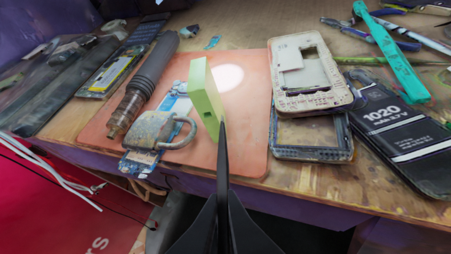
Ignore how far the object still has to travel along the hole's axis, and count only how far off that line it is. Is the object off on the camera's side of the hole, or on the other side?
the camera's side
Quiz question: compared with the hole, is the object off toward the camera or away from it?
Toward it
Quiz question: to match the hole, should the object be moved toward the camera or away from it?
Away from it
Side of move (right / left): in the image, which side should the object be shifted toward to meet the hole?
Left
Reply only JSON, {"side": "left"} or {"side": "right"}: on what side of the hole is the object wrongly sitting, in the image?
{"side": "right"}
